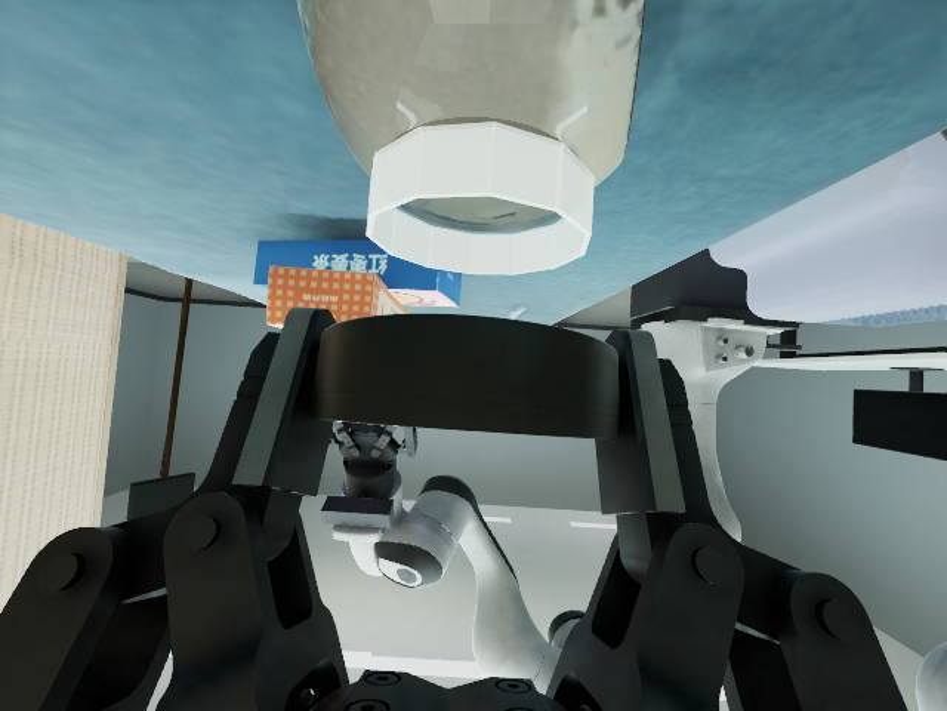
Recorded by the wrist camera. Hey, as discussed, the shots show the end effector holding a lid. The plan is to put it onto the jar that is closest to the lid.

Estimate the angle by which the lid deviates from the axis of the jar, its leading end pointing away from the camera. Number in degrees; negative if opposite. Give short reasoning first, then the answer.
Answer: If it were straight, the lid would be seen about 87° from end-on
It's seen about 79° from end-on
Its rear end leans 87 - 79 = 8° closer to the camera, so its leading end points farther from the camera
=> 8
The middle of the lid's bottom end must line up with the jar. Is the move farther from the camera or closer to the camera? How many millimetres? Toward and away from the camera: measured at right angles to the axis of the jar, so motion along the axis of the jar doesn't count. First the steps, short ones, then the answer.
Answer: Leading end at (469,355), jar at (477,245)
Gap along the axis ≈ 29.9 mm
Pushed straight on, it lands at (477,230)
Its miss has a component of 15.2 px closer to the camera
Scale that way ≈ 1.44 px/mm
Offset = 15.2 / 1.44 = 10.6 mm
=> Farther, 10.6 mm
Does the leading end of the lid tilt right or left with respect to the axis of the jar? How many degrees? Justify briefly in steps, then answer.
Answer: Leading end at (469,355)
10 mm back along its center line: (466,398)
If it were straight, that would be at (467,398)
The difference has a component of 0.2 px left
At about 4.31 px/mm, that's 0.2 / 4.31 = 0.0 mm
Its rear end leans asin(0.0 / 10) = 0° that way
=> 0 deg
